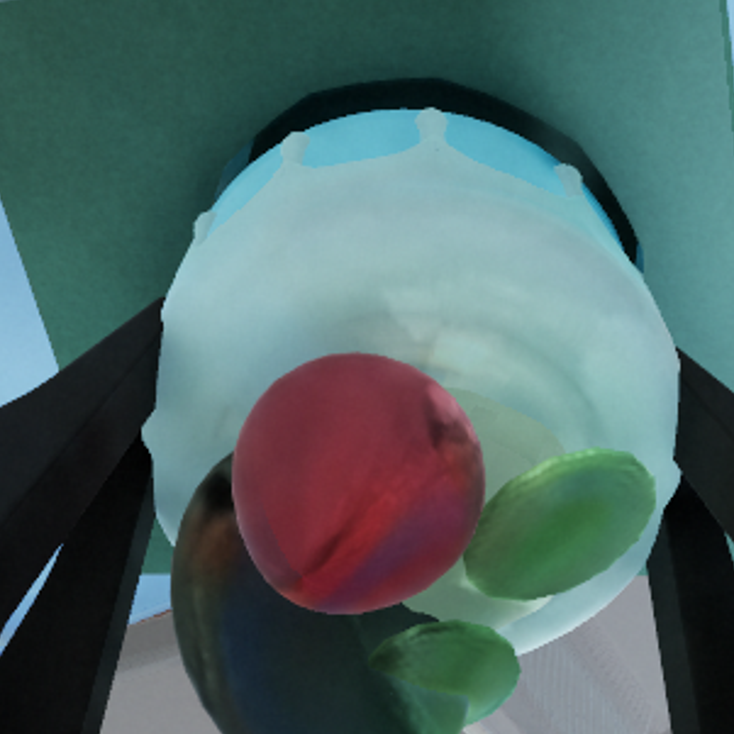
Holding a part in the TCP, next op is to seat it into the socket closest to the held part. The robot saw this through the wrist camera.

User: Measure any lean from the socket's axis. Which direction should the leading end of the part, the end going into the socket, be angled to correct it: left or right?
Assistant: right
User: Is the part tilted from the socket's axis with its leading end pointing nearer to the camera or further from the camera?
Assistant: Further
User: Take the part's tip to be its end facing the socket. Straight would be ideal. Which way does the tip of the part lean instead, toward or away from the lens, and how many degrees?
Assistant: Away from the lens, 4.3°
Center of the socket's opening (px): x=414, y=287
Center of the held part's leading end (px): x=405, y=320
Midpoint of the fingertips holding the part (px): x=410, y=360
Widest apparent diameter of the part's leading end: 451 px
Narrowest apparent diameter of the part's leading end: 393 px
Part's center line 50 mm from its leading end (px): x=410, y=571
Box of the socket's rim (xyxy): [202, 78, 643, 467]
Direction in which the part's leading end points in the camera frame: [0.06, -0.33, 0.94]
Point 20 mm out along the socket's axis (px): x=391, y=360
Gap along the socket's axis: 9 mm
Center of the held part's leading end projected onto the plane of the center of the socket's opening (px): x=414, y=290
